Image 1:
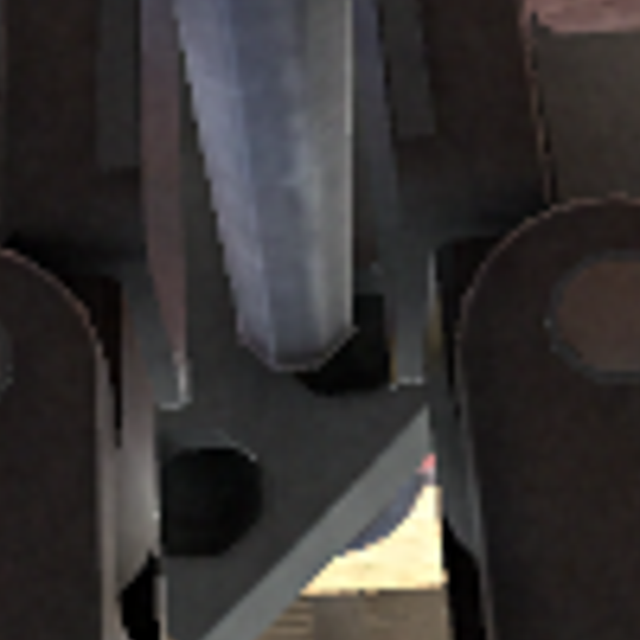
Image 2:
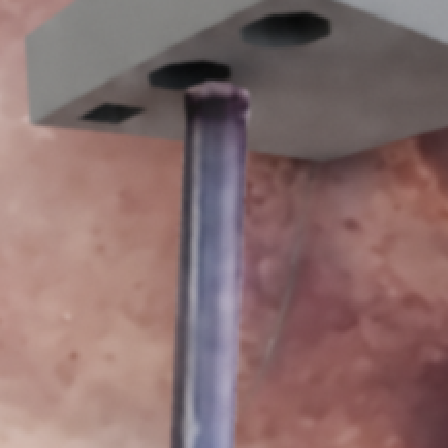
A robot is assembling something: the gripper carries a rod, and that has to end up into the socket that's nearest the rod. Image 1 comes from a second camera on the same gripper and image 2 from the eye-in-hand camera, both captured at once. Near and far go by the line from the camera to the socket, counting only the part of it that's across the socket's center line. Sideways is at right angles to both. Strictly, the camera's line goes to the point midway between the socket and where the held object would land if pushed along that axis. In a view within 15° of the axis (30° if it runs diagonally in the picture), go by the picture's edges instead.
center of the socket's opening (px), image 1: (344, 331)
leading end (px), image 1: (294, 321)
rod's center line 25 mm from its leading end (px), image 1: (288, 257)
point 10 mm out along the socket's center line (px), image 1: (330, 309)
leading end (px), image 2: (217, 88)
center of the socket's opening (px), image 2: (189, 75)
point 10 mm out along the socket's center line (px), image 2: (194, 124)
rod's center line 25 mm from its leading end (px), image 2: (212, 215)
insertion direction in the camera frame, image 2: [-0.10, -0.99, -0.02]
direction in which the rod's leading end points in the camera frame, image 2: [0.04, -1.00, -0.02]
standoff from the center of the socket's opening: 3 mm
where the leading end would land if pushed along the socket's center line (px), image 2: (216, 74)
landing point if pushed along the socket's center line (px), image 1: (298, 327)
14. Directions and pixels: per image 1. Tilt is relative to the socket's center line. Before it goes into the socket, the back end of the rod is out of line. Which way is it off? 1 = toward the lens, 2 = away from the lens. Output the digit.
1
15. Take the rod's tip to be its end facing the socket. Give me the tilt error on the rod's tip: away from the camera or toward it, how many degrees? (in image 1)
Away from the camera, 3.9°
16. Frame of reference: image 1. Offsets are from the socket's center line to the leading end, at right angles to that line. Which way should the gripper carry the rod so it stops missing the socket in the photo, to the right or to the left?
It should carry it to the right.
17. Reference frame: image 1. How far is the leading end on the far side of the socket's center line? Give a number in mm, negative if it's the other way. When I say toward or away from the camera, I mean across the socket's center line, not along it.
3
